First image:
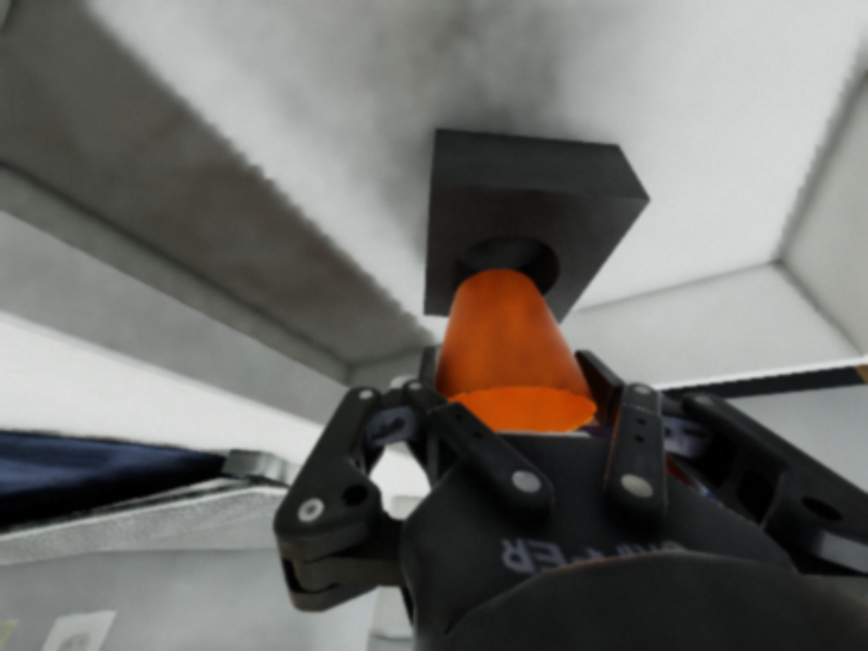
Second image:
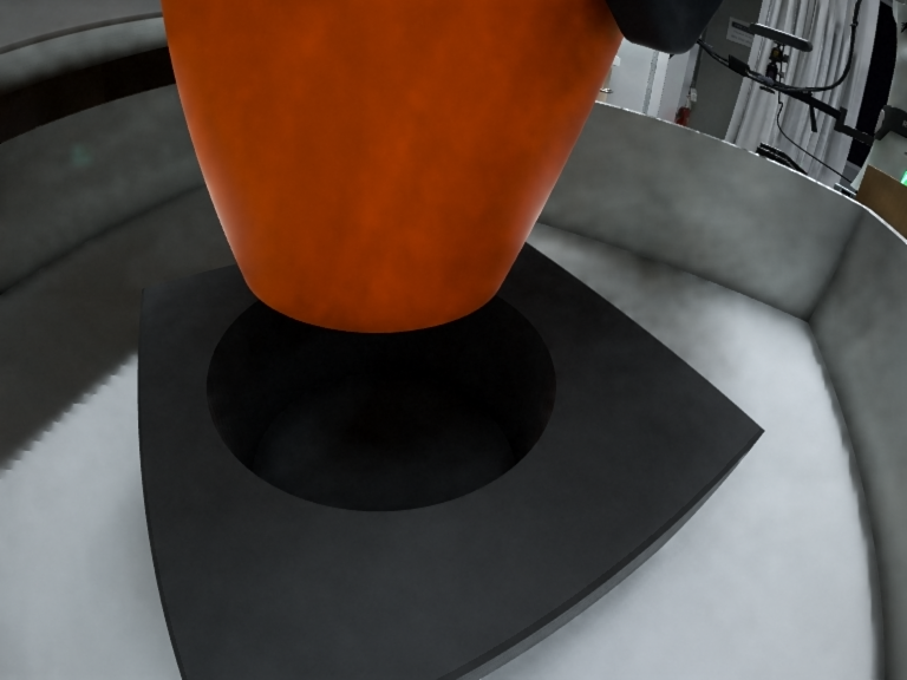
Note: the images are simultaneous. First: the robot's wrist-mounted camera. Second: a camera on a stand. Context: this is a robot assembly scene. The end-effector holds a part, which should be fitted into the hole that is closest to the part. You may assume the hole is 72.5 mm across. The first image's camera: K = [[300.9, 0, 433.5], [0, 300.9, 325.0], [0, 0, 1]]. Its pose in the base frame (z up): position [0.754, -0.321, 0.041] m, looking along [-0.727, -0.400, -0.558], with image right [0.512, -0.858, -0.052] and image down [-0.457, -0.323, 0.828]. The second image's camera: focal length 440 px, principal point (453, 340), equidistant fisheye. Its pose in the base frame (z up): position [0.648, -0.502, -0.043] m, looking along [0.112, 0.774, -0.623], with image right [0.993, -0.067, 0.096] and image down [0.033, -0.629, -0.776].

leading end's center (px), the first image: (494, 296)
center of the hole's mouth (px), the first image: (503, 278)
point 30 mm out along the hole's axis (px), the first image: (506, 313)
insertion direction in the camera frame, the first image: [0.05, -0.83, 0.56]
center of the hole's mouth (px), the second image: (380, 352)
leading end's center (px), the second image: (373, 254)
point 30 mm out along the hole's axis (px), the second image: (381, 215)
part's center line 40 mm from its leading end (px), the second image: (390, 41)
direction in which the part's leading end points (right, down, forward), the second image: [-0.14, 0.77, 0.62]
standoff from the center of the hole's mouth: 18.6 mm
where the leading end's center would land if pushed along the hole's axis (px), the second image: (374, 330)
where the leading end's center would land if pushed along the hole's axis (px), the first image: (493, 275)
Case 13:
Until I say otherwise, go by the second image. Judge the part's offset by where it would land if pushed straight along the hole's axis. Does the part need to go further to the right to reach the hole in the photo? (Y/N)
Y
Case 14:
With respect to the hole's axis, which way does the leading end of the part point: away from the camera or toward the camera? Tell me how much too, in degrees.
away, 1°
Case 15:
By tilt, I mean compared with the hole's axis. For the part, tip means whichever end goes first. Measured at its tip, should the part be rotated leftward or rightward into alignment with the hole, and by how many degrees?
Rightward, 2°
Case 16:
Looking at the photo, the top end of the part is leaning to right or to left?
right
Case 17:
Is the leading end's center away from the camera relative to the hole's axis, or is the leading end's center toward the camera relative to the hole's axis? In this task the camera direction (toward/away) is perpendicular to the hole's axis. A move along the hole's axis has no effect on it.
away
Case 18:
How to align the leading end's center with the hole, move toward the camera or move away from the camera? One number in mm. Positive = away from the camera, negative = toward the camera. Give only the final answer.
-7.5
